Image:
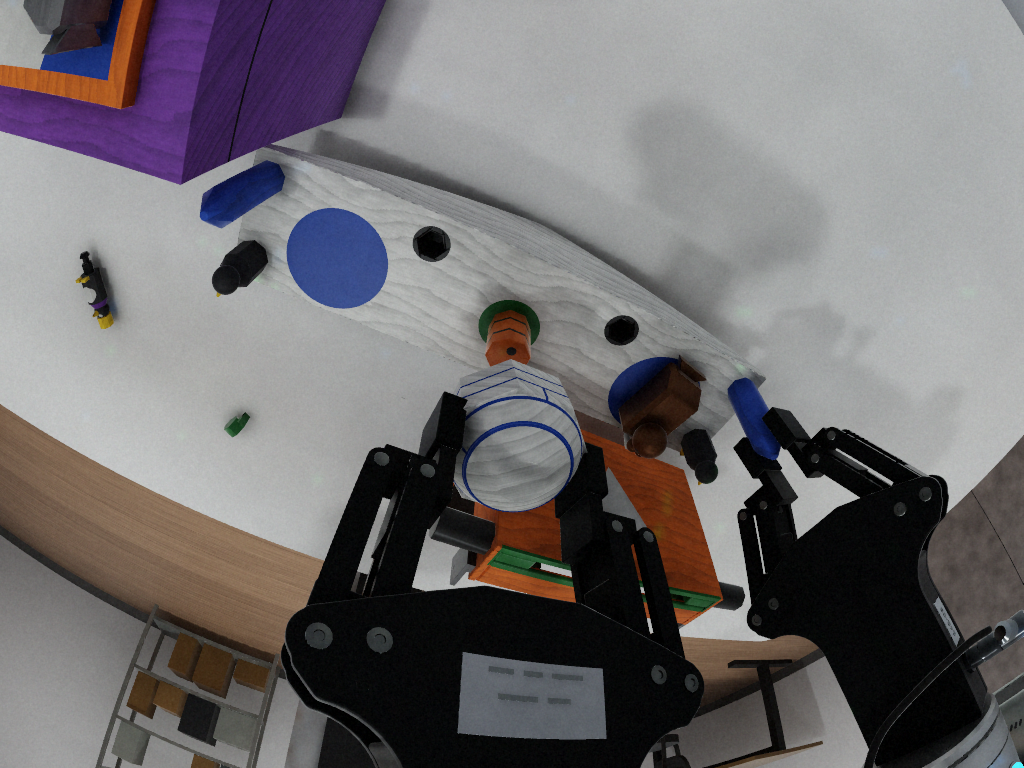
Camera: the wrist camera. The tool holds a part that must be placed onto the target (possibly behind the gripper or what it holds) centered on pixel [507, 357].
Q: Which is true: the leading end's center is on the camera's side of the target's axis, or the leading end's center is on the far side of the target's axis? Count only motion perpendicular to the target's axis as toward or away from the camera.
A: far side
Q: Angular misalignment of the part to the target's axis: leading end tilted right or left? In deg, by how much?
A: left, 8 degrees
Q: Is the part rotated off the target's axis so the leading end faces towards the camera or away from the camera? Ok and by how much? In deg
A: away, 12 degrees
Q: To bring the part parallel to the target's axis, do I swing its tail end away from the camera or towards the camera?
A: away
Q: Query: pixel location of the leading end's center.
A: [507, 420]
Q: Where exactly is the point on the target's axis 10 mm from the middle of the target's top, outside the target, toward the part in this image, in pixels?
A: [506, 374]
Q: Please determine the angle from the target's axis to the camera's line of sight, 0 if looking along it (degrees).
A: 35 degrees
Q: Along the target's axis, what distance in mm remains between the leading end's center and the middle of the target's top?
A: 29.9 mm
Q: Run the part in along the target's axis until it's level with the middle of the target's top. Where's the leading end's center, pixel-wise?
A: [510, 364]
